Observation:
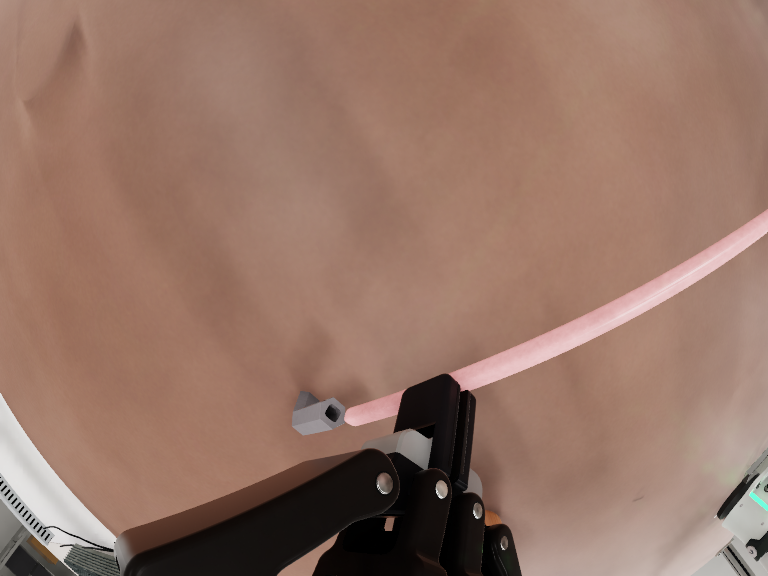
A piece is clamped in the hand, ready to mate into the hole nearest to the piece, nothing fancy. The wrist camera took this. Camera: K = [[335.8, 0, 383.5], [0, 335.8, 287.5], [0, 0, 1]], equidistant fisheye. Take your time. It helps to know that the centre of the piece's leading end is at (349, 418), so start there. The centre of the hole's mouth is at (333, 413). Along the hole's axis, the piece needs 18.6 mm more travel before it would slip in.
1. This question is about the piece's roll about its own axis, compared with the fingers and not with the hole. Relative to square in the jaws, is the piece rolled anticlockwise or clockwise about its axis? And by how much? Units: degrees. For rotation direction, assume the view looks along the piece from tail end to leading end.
Anticlockwise, 5 deg
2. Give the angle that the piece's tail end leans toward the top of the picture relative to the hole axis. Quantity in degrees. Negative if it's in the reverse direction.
1
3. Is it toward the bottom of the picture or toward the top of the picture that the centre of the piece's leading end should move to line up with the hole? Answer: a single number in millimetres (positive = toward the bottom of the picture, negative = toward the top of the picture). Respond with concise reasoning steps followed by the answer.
Leading end at (349, 418), hole at (333, 413)
Gap along the axis ≈ 18.6 mm
Pushed straight in, it lands at (328, 423)
Its miss has a component of 8.8 px toward the bottom of the picture
Scale that way ≈ 1.92 px/mm
Offset = 8.8 / 1.92 = 4.6 mm
Answer: -4.6
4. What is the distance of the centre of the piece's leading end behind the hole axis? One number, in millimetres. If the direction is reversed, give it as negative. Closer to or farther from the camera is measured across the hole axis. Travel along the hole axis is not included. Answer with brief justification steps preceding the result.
Leading end at (349, 418), hole at (333, 413)
Gap along the axis ≈ 18.6 mm
Pushed straight in, it lands at (328, 423)
Its miss has a component of 7.4 px toward the viewer
Scale that way ≈ 1.62 px/mm
Offset = 7.4 / 1.62 = 4.6 mm
Answer: -4.6
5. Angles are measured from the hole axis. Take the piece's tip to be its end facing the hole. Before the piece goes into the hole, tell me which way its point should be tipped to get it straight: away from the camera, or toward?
Away
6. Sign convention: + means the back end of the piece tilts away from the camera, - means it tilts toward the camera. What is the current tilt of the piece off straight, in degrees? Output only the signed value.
+6
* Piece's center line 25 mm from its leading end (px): (387, 406)
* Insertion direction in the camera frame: [-0.64, 0.44, 0.63]
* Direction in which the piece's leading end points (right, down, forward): [-0.70, 0.45, 0.55]
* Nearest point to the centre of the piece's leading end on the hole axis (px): (353, 406)
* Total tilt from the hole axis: 6 deg
